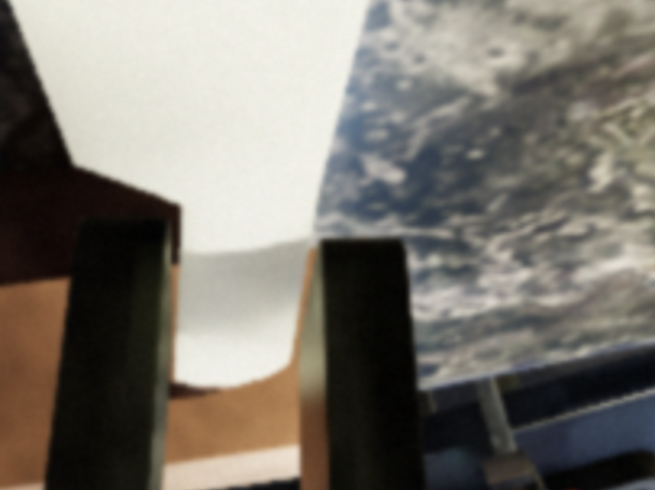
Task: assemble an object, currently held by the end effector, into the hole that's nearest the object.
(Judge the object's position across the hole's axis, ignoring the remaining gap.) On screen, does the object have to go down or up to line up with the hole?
Up
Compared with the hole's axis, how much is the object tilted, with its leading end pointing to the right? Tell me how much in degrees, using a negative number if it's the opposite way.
3
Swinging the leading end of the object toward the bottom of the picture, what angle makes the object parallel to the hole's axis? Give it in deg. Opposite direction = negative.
0
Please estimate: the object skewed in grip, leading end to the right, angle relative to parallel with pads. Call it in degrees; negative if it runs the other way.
2
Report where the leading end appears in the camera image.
(233,379)
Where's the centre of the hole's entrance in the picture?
(189,387)
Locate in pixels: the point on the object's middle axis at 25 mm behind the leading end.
(232,335)
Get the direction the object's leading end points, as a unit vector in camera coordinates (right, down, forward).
[-0.04, 0.44, 0.90]
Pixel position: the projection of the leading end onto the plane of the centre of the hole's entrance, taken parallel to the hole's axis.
(227,400)
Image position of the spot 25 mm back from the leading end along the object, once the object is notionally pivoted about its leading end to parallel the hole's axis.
(247,334)
